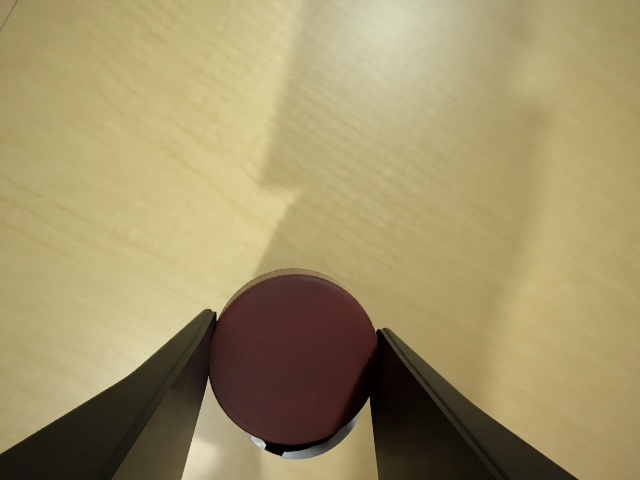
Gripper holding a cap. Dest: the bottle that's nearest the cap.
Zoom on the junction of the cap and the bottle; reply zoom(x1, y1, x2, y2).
zoom(130, 100, 510, 480)
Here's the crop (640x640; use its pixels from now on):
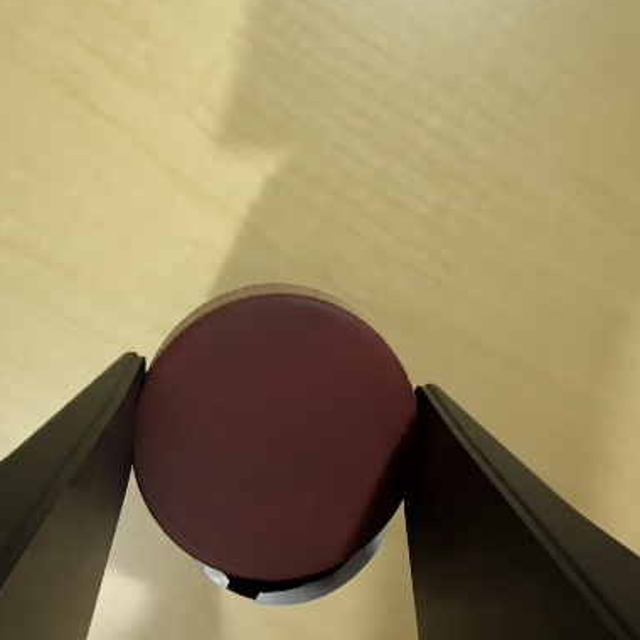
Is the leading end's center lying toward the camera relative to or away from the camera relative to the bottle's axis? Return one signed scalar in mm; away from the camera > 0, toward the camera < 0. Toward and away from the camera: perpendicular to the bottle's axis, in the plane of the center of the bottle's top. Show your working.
Leading end at (274, 416), bottle at (286, 503)
Gap along the axis ≈ 8.3 mm
Pushed straight on, it lands at (272, 399)
Its miss has a component of 105.0 px toward the camera
Scale that way ≈ 5.84 px/mm
Offset = 105.0 / 5.84 = 18.0 mm
Final answer: -18.0
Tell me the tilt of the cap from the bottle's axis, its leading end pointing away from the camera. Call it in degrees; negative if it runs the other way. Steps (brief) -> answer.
Leading end at (274, 416)
10 mm back along its center line: (278, 436)
If it were straight, that would be at (278, 440)
The difference has a component of 3.8 px toward the camera
At about 6.97 px/mm, that's 3.8 / 6.97 = 0.5 mm
Its rear end leans asin(0.5 / 10) = 3° that way, so its leading end points away from the camera
Final answer: 3
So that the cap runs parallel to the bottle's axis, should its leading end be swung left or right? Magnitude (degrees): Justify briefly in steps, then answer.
Leading end at (274, 416)
10 mm back along its center line: (278, 436)
If it were straight, that would be at (278, 440)
The difference has a component of 0.0 px right
At about 7.25 px/mm, that's 0.0 / 7.25 = 0.0 mm
Its rear end leans asin(0.0 / 10) = 0° that way
Final answer: 0 deg
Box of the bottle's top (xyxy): [176, 397, 393, 606]
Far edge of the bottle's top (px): (302, 605)
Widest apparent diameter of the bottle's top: 220 px
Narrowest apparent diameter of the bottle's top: 205 px
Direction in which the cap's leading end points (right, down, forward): [-0.11, -0.03, 0.99]
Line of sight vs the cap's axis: 16 deg
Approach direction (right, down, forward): [-0.12, -0.09, 0.99]
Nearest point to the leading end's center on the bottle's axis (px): (290, 527)
